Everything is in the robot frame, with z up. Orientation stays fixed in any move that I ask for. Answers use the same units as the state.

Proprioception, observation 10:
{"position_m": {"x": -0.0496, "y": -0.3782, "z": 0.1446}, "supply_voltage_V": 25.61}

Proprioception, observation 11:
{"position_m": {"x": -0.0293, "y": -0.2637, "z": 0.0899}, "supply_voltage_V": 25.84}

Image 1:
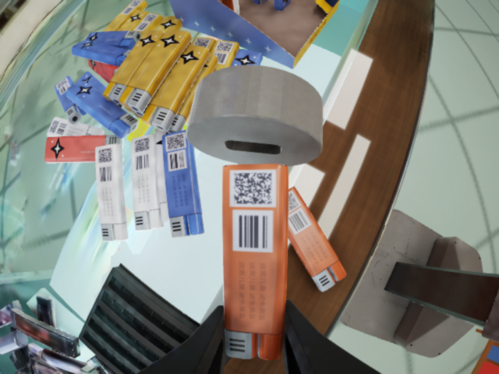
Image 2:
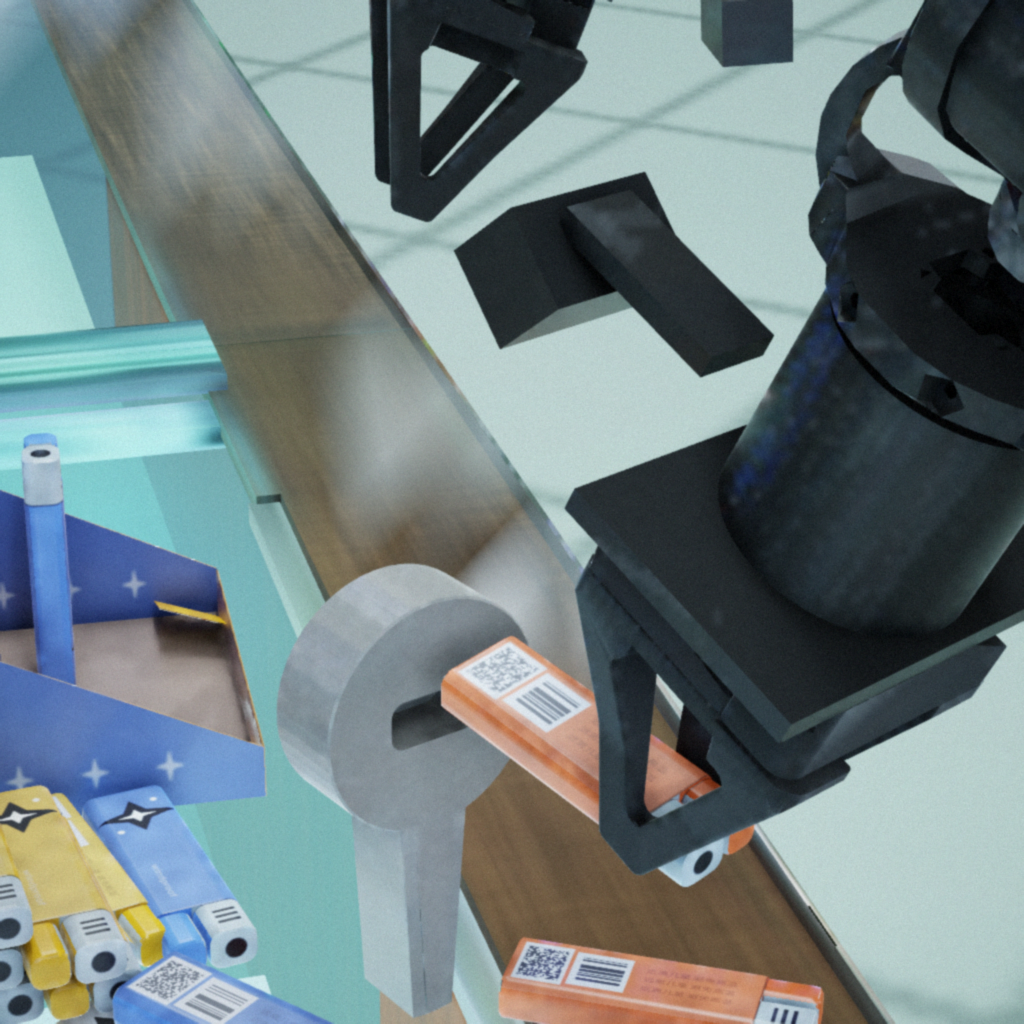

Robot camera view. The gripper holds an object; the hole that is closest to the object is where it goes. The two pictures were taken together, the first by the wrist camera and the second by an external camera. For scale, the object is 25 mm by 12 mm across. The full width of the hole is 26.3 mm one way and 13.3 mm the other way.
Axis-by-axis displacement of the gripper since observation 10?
{"x": 0.0203, "y": 0.1145, "z": -0.0547}
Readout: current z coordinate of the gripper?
0.0899 m
